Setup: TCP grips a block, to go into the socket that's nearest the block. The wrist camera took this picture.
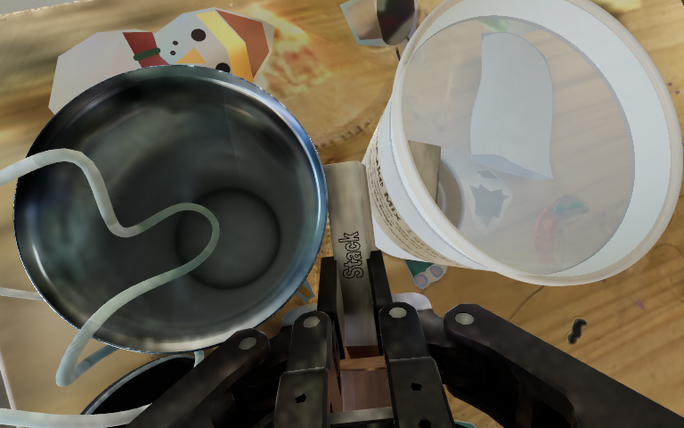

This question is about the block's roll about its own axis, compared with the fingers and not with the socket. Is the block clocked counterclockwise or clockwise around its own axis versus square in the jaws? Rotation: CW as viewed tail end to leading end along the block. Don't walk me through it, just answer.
Clockwise
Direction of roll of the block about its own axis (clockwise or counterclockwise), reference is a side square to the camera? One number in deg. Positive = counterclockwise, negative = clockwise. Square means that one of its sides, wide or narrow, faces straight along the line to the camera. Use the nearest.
-10
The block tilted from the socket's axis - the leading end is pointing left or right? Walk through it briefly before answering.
Leading end at [366, 334]
50 mm back along its center line: [352, 222]
If it were straight, that would be at [356, 222]
The difference has a component of 4.2 px left
At about 2.22 px/mm, that's 4.2 / 2.22 = 1.9 mm
Its tail end leans asin(1.9 / 50) = 2° that way, so its leading end points right
Final answer: Right
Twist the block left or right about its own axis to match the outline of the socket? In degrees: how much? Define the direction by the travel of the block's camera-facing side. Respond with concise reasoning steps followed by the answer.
Across its leading end, its midline runs from [350, 335] to [383, 333]
Matched to the socket, that would run from [349, 337] to [382, 332]
So it's rolled about 17° left
Final answer: 17 degrees right
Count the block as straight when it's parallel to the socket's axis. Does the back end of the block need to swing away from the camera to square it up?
Yes
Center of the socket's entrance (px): [367, 349]
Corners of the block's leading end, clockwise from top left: [354, 325], [385, 323], [380, 345], [344, 347]
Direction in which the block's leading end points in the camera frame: [0.12, 0.99, 0.03]
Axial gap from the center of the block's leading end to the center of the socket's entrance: 6.2 mm
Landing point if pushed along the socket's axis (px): [367, 349]
